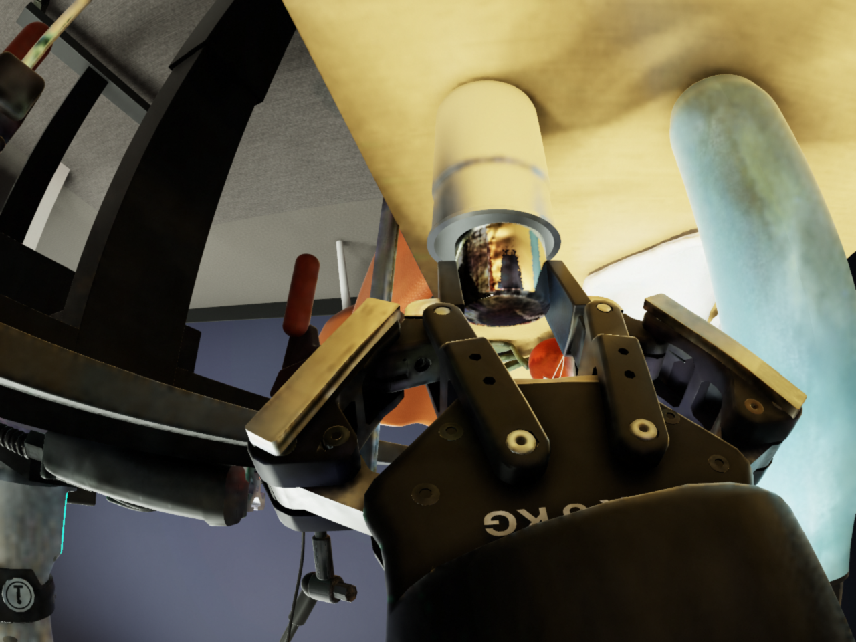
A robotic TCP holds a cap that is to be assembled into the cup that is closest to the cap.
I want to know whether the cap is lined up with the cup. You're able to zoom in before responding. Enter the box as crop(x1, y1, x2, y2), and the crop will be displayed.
crop(380, 150, 620, 390)
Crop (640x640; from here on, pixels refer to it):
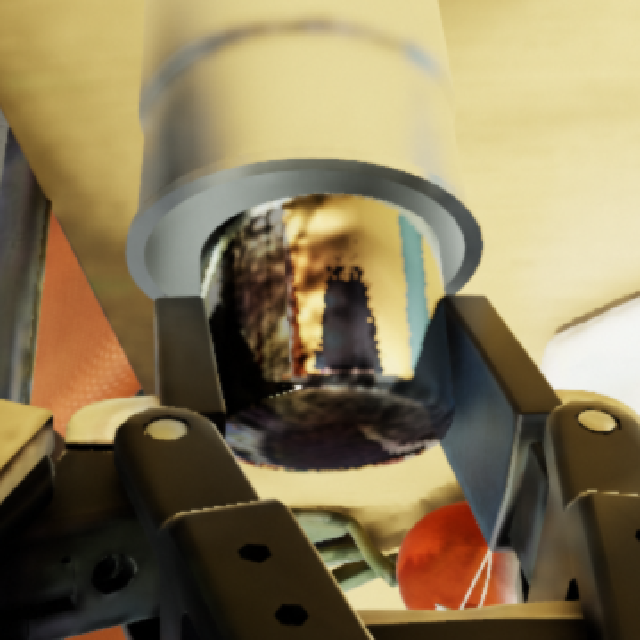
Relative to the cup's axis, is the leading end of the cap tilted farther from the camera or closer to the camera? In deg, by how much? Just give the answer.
closer, 0.2°
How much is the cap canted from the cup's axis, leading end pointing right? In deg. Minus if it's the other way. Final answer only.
-0.6
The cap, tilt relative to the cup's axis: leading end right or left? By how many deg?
left, 0.6°
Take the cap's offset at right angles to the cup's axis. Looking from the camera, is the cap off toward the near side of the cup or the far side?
Near side
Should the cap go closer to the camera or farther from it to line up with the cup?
Farther
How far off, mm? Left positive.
-2.4 mm
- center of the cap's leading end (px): (319, 254)
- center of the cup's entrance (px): (304, 255)
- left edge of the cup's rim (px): (145, 262)
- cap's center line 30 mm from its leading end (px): (329, 433)
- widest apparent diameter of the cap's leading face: 238 px
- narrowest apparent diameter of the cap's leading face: 119 px
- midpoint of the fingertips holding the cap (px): (320, 353)
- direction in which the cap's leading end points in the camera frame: [0.02, -0.94, 0.34]
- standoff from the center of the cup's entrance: 2.7 mm
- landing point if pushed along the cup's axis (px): (318, 239)
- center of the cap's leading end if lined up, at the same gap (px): (305, 269)
